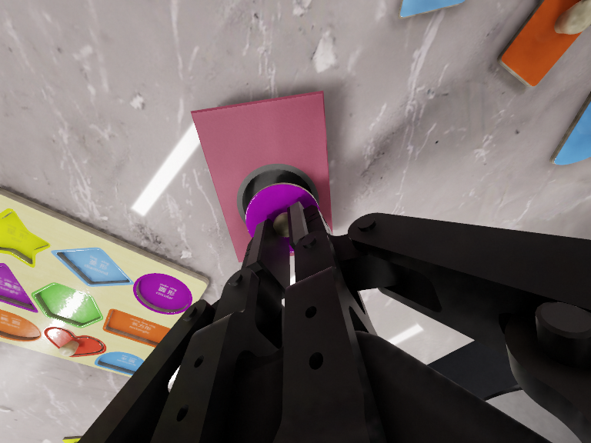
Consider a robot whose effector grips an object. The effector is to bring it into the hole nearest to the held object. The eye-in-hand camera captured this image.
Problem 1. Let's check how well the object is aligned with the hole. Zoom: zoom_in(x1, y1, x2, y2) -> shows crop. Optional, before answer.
zoom_in(220, 130, 370, 280)
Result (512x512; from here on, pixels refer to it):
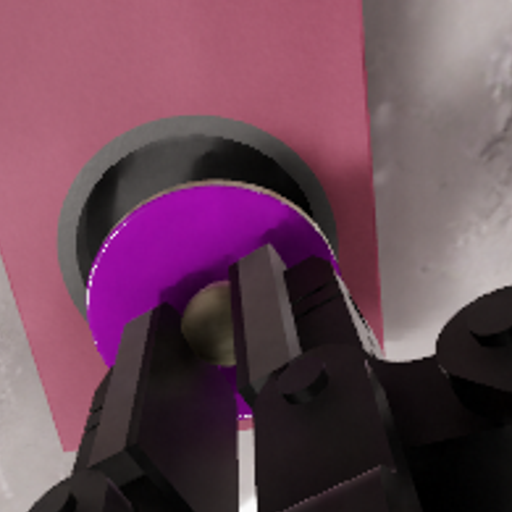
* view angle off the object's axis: 24.1 deg
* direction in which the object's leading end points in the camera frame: [-0.02, -0.42, 0.91]

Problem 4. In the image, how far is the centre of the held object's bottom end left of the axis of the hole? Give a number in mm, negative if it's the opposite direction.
-3.9

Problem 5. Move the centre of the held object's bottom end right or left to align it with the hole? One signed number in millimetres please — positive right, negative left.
-3.9
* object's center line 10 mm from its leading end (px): (215, 329)
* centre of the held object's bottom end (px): (217, 303)
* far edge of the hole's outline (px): (189, 360)
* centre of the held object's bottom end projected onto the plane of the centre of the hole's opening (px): (219, 277)

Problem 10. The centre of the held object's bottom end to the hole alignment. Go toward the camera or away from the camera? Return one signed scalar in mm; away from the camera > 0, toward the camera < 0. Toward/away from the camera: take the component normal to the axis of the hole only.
-3.7

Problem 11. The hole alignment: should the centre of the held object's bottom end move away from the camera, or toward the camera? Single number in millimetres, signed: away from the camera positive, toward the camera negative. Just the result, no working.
-3.7
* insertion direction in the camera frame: [-0.02, -0.46, 0.89]
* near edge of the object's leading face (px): (230, 179)
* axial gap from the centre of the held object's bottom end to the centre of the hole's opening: 10.4 mm
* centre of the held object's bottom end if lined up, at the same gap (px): (195, 281)
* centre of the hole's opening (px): (198, 256)

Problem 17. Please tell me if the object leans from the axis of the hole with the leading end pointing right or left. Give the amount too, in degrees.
right, 0.5 deg
